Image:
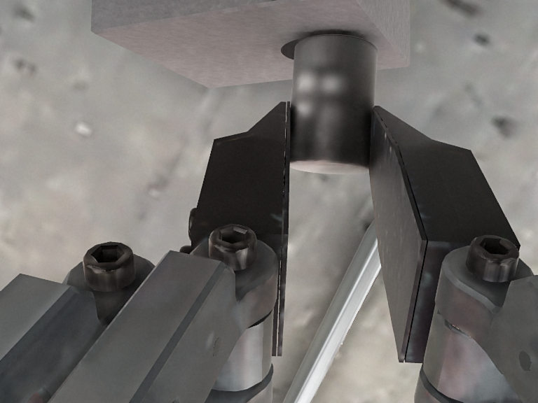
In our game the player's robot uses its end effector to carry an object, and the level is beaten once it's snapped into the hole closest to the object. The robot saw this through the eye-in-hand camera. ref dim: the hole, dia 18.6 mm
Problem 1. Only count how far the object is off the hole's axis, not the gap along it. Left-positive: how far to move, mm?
2.5 mm
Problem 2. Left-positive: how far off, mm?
-2.5 mm
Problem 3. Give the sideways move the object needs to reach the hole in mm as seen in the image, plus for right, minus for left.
-2.5 mm
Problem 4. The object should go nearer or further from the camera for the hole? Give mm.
Further, 5.6 mm.
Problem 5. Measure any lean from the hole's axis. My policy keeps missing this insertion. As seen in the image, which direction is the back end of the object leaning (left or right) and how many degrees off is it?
Left, 4 degrees
